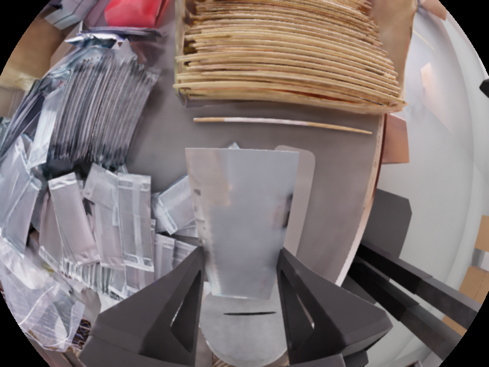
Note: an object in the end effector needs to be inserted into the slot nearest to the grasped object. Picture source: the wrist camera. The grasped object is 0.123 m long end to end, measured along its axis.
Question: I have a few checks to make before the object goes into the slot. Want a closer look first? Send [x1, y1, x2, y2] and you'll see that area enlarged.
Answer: [90, 100, 350, 360]
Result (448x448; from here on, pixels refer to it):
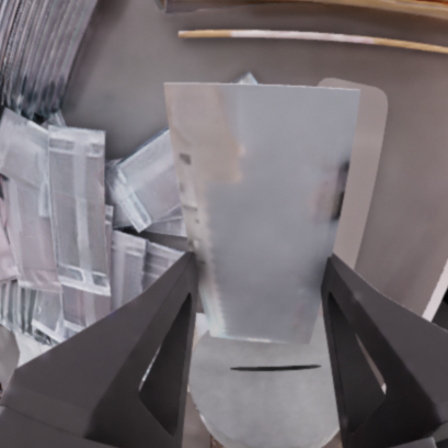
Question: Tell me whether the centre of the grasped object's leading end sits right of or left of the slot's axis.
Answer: Left
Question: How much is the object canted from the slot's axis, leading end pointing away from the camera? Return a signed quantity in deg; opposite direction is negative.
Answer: 6
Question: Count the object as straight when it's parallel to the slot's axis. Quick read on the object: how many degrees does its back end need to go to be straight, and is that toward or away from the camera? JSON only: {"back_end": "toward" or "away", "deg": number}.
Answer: {"back_end": "away", "deg": 6}
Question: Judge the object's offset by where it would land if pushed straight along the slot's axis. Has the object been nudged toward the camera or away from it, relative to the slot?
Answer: Away from it
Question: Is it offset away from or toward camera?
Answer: Away
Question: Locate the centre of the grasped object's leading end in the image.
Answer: [259, 341]
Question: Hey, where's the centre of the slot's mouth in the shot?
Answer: [275, 368]
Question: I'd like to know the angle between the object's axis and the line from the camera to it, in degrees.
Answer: 26°
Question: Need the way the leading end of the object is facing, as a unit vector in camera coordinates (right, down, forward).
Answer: [-0.01, 0.88, 0.47]
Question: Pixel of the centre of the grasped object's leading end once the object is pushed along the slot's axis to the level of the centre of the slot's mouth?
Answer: [259, 365]
